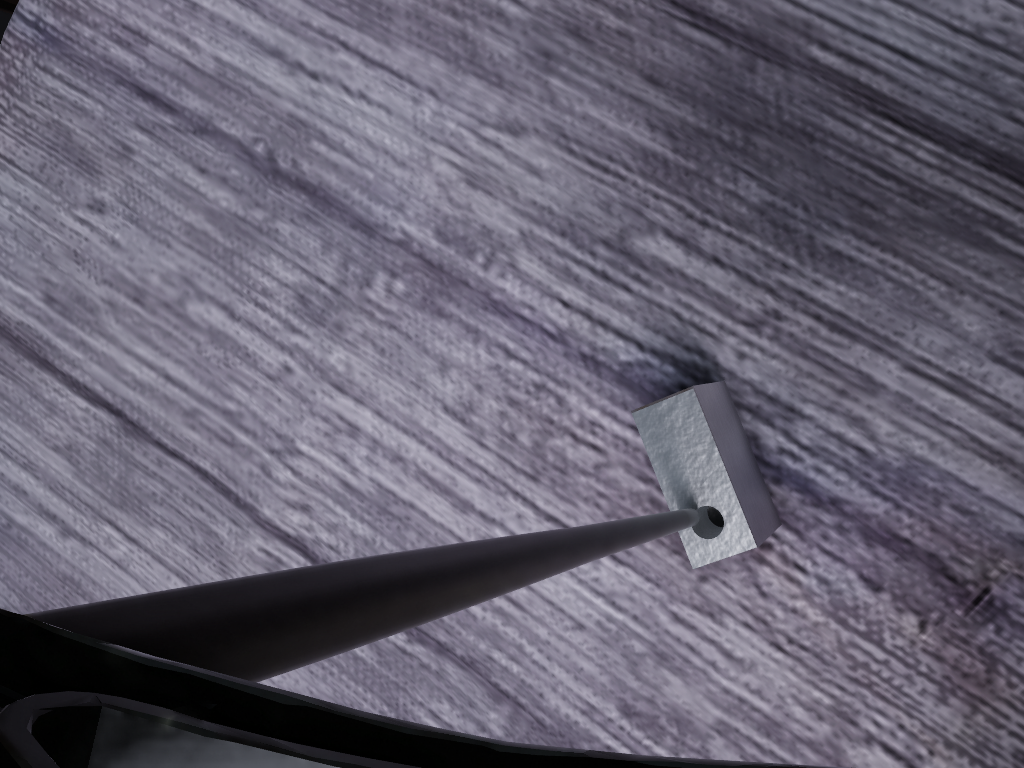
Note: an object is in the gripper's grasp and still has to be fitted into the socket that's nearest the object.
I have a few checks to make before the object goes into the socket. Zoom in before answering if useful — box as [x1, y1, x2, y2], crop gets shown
[640, 450, 760, 570]
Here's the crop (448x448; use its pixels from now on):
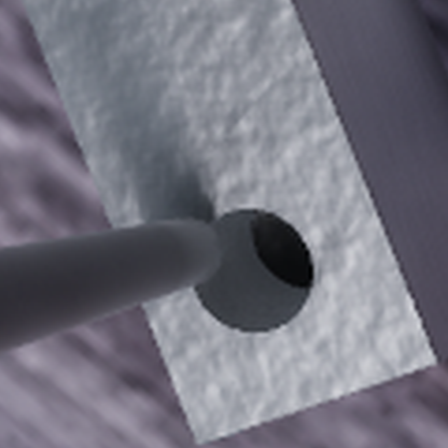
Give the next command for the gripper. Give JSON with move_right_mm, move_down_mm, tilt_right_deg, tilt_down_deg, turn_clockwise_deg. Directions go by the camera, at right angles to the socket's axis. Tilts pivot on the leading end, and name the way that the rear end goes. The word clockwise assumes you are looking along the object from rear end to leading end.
{"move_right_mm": 3.2, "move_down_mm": 1.1, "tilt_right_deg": 0, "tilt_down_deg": 5, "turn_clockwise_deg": 0}
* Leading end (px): (193, 250)
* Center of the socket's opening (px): (251, 270)
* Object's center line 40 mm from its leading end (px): (2, 298)
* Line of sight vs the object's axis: 13 degrees
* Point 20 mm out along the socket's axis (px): (170, 326)
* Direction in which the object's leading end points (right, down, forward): [0.37, 0.05, 0.93]
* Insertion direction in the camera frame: [0.37, -0.03, 0.93]
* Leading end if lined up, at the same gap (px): (248, 272)
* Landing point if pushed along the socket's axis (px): (196, 248)
